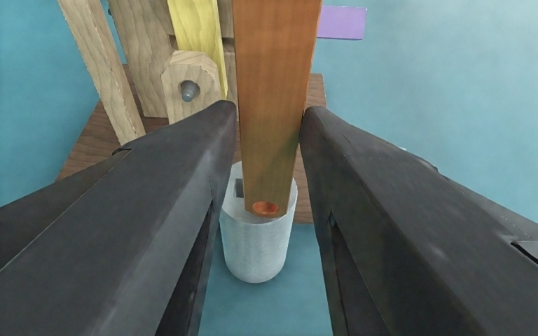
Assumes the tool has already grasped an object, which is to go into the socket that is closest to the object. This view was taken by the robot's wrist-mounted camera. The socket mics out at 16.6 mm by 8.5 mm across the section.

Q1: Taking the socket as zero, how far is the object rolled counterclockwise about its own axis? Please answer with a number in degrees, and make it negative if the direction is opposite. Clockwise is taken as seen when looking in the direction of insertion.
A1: -4
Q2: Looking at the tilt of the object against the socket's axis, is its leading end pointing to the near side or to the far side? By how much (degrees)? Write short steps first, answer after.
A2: If it were straight, the object would be seen about 32° from end-on
It's seen about 27° from end-on
Its back end leans 32 - 27 = 5° to the near side, so its leading end points to the far side
Final answer: 5° to the far side
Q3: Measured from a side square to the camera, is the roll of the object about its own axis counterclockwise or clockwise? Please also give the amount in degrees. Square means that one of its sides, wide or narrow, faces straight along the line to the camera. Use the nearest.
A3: 4° clockwise
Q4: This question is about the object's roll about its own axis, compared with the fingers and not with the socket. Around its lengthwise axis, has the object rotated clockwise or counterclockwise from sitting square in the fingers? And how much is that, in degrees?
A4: 4° clockwise
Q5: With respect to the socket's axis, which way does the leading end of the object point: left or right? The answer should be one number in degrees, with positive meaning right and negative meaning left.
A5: 1
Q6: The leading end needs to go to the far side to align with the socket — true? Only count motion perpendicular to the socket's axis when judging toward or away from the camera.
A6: Yes
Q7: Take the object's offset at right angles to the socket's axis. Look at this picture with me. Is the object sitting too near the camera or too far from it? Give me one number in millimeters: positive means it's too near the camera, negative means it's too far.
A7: +9.2 mm
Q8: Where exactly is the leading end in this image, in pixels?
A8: (266, 210)
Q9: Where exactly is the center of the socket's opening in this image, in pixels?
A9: (256, 188)
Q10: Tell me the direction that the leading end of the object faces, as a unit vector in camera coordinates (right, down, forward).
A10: [-0.03, 0.57, 0.82]
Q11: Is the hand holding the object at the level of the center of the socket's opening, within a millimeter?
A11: Yes
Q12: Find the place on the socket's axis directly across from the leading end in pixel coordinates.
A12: (256, 188)
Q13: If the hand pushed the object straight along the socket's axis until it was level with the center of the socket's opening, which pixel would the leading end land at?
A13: (266, 210)
